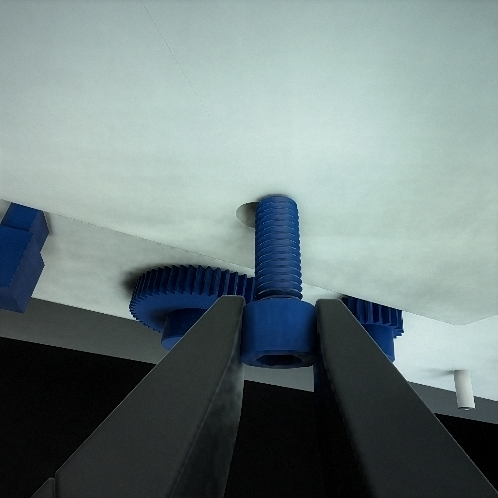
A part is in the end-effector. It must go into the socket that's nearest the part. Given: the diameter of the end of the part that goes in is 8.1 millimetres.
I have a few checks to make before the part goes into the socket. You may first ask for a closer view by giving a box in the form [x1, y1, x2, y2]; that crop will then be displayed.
[80, 120, 330, 370]
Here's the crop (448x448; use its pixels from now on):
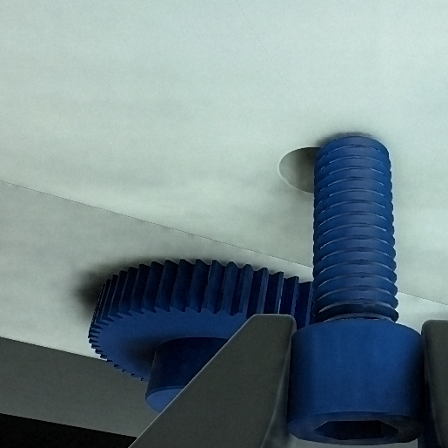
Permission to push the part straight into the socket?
Not yet. Tilt the part's tail end 6 degrees left, pivoting on its leading end. Shift the part 3 mm left and 5 mm to the far side. Then slide it straight in.
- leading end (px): [352, 159]
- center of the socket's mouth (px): [319, 172]
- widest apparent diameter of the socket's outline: 80 px
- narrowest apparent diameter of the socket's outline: 45 px
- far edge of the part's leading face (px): [349, 180]
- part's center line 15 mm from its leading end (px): [354, 289]
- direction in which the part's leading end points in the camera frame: [0.02, -0.88, 0.48]
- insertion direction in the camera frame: [0.12, -0.86, 0.49]
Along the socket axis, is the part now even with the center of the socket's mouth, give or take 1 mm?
yes
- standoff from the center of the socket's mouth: 1 mm
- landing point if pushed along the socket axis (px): [353, 151]
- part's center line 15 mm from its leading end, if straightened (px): [339, 286]
